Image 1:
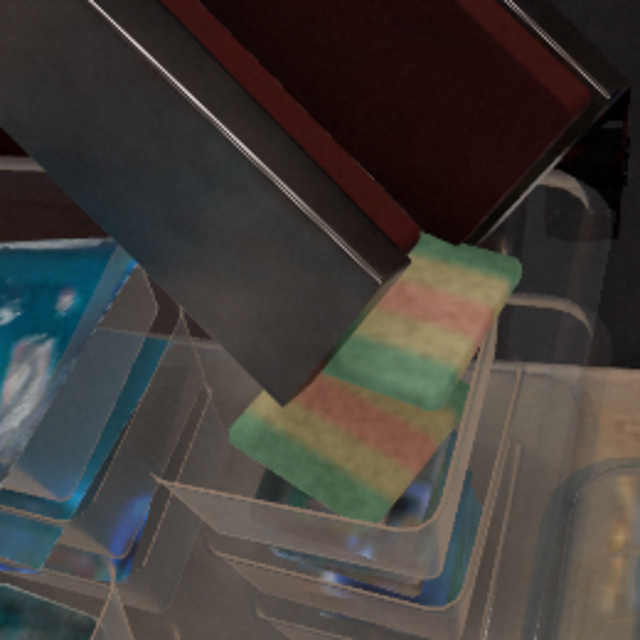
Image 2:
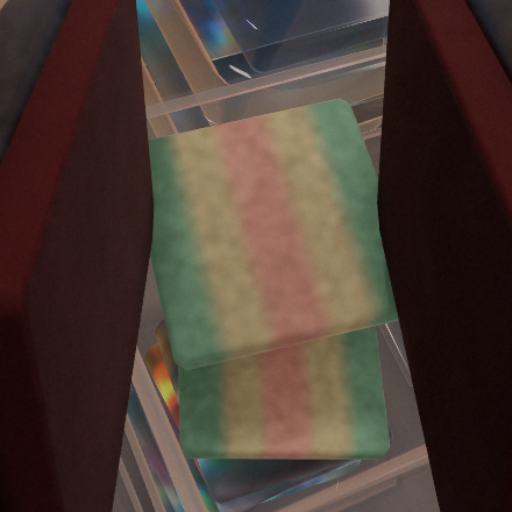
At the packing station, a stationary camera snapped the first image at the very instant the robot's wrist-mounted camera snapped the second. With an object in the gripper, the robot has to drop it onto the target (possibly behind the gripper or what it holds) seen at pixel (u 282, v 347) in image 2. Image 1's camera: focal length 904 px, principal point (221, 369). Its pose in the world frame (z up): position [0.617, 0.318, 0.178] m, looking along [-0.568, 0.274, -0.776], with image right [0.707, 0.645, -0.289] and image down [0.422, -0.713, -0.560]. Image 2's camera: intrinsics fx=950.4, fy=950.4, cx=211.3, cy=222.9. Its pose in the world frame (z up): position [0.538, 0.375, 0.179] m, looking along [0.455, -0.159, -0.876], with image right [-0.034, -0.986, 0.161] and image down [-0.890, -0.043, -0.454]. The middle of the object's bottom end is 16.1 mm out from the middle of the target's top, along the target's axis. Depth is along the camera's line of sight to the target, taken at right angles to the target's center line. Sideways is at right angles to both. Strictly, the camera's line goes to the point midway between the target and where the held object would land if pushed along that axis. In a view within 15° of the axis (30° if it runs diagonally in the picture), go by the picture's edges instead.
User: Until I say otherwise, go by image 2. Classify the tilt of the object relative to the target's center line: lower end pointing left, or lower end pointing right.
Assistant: Right
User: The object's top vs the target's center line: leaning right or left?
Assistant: Left
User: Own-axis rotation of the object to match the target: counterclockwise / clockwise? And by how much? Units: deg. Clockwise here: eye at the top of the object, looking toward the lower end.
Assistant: 11° clockwise
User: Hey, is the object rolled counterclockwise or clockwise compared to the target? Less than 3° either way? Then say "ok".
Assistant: Counterclockwise
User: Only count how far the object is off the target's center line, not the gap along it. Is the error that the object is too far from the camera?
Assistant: Yes
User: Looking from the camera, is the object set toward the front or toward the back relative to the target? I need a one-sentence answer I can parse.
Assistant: It is set toward the back.
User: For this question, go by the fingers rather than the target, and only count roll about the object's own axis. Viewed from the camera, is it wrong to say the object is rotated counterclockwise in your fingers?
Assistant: No
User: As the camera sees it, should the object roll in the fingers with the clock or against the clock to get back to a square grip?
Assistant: with the clock
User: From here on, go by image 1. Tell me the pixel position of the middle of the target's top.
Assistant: (345, 409)
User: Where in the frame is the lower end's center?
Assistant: (380, 311)
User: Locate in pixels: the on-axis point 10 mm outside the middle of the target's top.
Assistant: (328, 360)
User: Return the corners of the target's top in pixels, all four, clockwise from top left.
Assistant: (328, 311), (478, 385), (366, 527), (221, 432)
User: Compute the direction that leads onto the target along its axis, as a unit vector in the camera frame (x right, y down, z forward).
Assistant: [0.29, 0.56, 0.78]
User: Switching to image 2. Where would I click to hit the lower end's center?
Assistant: (267, 234)
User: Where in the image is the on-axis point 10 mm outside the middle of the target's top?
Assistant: (307, 310)
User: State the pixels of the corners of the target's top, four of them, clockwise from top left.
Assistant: (177, 246), (370, 253), (394, 455), (181, 454)
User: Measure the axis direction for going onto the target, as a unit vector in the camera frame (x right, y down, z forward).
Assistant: [-0.16, 0.45, 0.88]
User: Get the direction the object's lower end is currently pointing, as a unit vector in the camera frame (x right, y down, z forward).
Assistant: [0.04, 0.48, 0.88]
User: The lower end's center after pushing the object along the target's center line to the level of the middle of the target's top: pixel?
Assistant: (234, 304)
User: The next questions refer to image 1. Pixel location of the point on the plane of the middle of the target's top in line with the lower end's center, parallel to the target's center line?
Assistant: (401, 397)
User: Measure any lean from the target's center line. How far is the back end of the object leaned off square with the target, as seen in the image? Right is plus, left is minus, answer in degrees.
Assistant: 10°
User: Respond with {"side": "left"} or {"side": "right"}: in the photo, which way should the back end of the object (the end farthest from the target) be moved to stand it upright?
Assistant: {"side": "left"}
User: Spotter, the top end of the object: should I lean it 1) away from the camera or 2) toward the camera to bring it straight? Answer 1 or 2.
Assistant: 2
